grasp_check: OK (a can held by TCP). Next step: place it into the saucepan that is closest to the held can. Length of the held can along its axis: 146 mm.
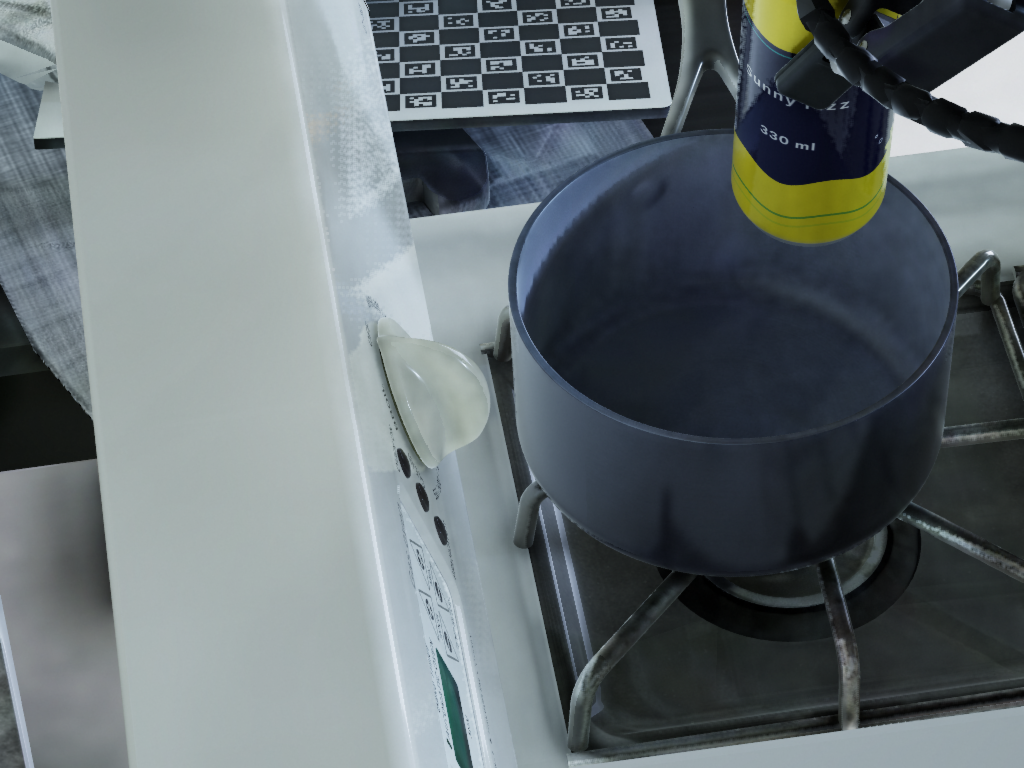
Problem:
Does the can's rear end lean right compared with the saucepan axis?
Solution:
yes
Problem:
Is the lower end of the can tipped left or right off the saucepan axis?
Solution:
left
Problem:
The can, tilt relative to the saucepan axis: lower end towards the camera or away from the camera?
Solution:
away
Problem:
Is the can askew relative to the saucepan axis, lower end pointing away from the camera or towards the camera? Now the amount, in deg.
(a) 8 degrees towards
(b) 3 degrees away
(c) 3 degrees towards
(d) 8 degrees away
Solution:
d
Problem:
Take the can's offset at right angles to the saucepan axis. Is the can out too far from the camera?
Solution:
Yes
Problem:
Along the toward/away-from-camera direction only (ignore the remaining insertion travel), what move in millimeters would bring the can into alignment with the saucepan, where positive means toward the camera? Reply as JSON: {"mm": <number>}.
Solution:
{"mm": 24.6}
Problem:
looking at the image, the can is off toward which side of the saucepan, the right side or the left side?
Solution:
the right side
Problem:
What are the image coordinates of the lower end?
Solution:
(807, 195)
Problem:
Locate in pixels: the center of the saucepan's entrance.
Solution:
(732, 279)
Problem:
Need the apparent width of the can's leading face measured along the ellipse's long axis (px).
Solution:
134 px
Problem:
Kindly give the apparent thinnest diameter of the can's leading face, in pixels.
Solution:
104 px
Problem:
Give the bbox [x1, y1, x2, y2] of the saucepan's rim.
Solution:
[516, 133, 948, 438]
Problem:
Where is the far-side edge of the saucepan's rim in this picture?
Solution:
(739, 133)
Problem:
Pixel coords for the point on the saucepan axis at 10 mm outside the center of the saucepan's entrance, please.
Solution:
(733, 260)
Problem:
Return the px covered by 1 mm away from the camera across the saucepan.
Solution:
1.9
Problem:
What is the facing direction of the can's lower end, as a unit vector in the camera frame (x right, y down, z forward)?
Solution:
[0.01, 0.58, 0.81]
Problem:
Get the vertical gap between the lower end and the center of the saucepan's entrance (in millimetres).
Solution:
20.6 mm
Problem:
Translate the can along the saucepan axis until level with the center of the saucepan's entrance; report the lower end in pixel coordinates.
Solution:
(805, 235)
